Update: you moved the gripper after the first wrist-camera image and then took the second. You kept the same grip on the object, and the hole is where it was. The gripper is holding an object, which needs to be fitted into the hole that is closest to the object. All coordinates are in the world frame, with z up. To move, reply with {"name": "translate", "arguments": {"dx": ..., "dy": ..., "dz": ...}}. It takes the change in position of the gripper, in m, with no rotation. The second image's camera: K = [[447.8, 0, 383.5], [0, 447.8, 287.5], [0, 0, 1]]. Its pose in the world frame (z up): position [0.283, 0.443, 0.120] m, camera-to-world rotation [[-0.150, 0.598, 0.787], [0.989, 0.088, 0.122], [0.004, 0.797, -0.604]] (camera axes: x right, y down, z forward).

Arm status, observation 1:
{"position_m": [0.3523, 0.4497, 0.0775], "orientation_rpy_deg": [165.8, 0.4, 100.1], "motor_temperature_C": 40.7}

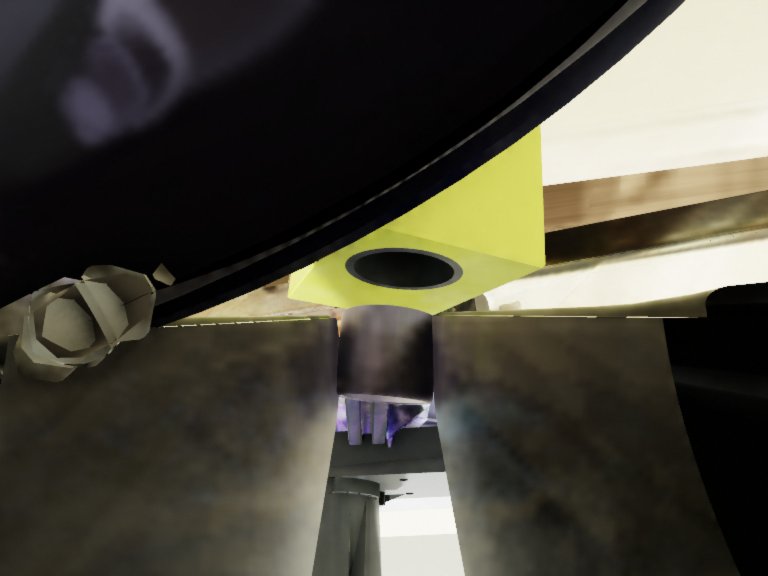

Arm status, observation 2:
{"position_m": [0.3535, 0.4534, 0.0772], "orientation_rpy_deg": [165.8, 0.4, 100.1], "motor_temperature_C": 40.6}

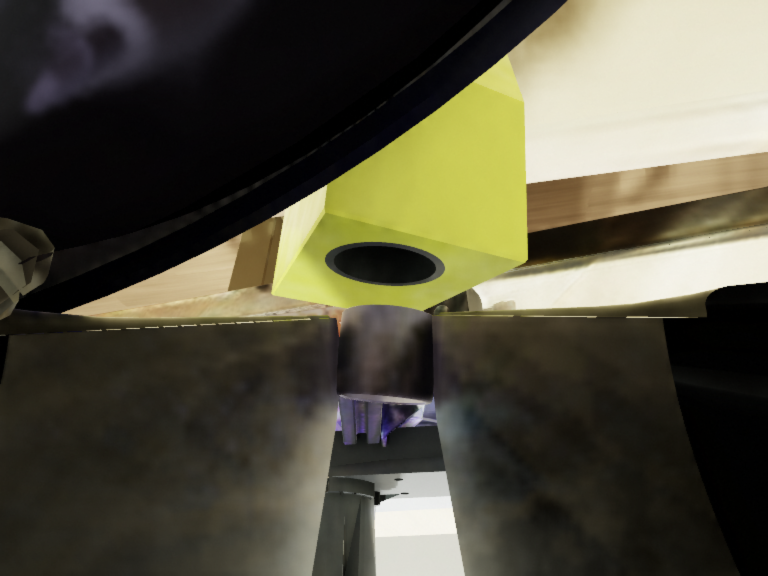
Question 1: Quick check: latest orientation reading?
[165.8, 0.4, 100.1]
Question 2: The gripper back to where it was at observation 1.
{"name": "translate", "arguments": {"dx": -0.0012, "dy": -0.0037, "dz": 0.0003}}
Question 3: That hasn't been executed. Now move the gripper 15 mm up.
{"name": "translate", "arguments": {"dx": 0.0000, "dy": 0.0000, "dz": 0.0150}}
